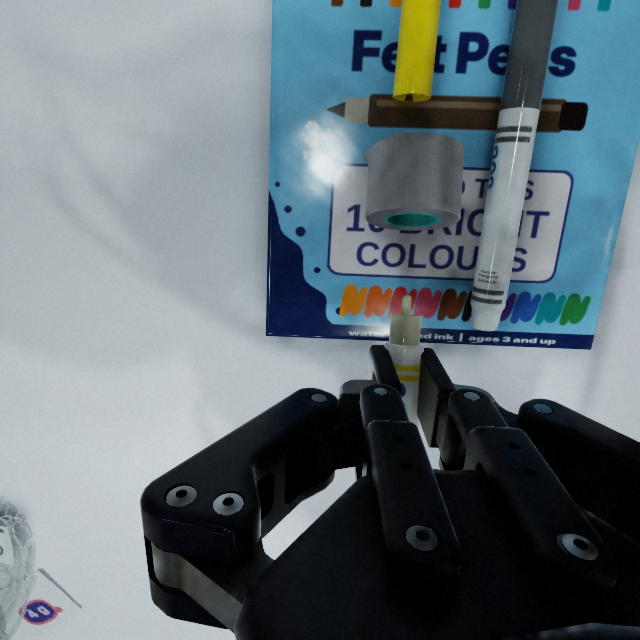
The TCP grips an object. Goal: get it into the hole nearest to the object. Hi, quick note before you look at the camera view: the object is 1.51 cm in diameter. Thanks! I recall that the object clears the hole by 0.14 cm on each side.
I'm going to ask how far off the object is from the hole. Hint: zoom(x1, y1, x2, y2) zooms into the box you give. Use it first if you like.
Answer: zoom(260, 160, 520, 420)
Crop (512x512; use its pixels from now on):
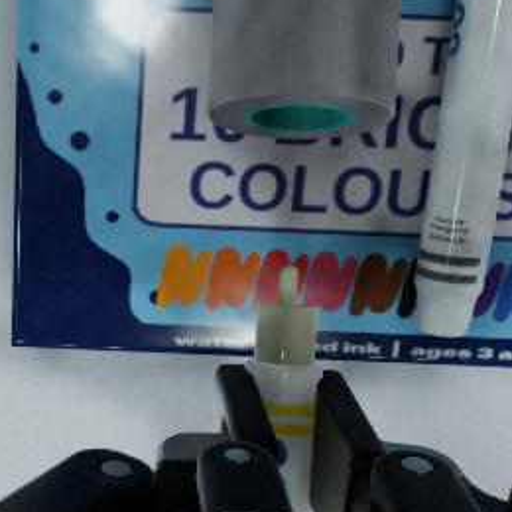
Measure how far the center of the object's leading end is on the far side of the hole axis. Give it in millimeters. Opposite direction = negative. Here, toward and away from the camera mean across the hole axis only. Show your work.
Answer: Leading end at [289, 264], hole at [298, 118]
Gap along the axis ≈ 27.6 mm
Pushed straight in, it lands at [297, 122]
Its miss has a component of 4.2 px farther from the camera
Scale that way ≈ 1.29 px/mm
Offset = 4.2 / 1.29 = 3.3 mm
Answer: 3.3
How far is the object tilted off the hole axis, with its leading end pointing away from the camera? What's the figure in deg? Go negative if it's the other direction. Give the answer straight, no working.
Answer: -4
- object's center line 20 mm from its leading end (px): [283, 367]
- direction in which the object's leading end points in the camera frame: [0.05, -1.00, -0.06]
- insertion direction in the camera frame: [0.06, -1.00, 0.01]
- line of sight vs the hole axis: 76 degrees
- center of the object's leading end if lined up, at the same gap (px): [291, 263]
